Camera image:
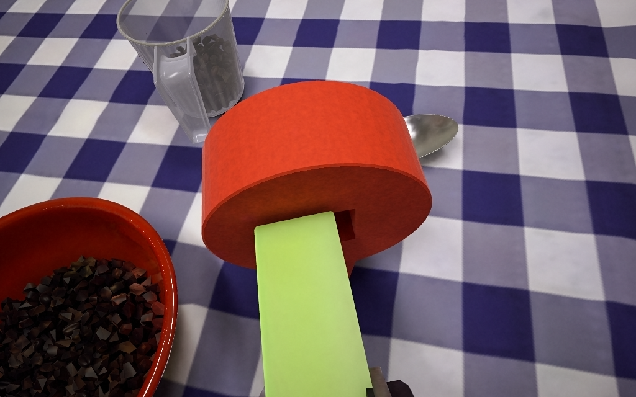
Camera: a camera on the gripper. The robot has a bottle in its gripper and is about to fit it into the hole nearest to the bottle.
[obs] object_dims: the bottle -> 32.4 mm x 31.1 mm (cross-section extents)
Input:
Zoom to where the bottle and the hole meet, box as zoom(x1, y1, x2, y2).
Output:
zoom(120, 97, 420, 397)
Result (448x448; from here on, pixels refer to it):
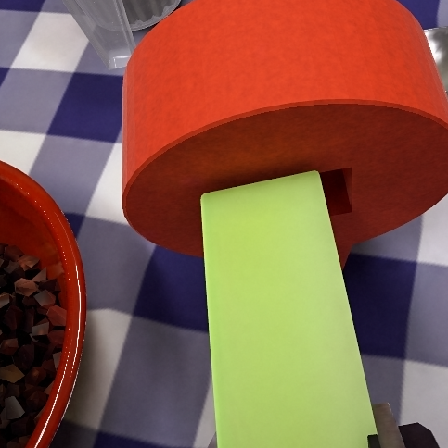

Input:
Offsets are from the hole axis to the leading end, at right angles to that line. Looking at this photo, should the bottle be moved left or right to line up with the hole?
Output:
It should be moved right.

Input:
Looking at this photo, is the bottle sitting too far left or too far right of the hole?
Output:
It's sitting too far left.

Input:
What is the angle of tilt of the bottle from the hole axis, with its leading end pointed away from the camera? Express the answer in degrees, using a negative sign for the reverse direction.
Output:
5.4

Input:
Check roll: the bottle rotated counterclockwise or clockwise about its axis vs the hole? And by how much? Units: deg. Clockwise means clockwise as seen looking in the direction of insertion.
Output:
Counterclockwise, 0.4 degrees

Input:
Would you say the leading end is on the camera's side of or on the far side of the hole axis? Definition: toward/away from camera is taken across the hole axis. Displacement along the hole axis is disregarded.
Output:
Camera's side

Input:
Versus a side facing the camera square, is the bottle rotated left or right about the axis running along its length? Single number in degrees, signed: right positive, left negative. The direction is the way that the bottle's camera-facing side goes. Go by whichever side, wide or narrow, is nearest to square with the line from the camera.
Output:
-4.9

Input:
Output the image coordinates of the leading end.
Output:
[268, 205]

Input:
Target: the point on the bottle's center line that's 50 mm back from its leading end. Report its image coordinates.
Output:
[295, 386]

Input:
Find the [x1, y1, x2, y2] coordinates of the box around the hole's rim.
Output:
[234, 167, 352, 229]

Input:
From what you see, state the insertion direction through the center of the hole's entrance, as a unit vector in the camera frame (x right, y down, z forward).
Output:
[-0.15, -0.85, 0.50]

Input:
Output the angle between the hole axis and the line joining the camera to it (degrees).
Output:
65.2 degrees

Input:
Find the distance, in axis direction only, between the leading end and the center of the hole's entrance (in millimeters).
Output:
3.1 mm

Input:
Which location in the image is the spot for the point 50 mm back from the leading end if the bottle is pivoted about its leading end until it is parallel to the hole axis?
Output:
[293, 390]

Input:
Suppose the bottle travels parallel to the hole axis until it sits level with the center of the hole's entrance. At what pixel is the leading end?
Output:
[267, 195]
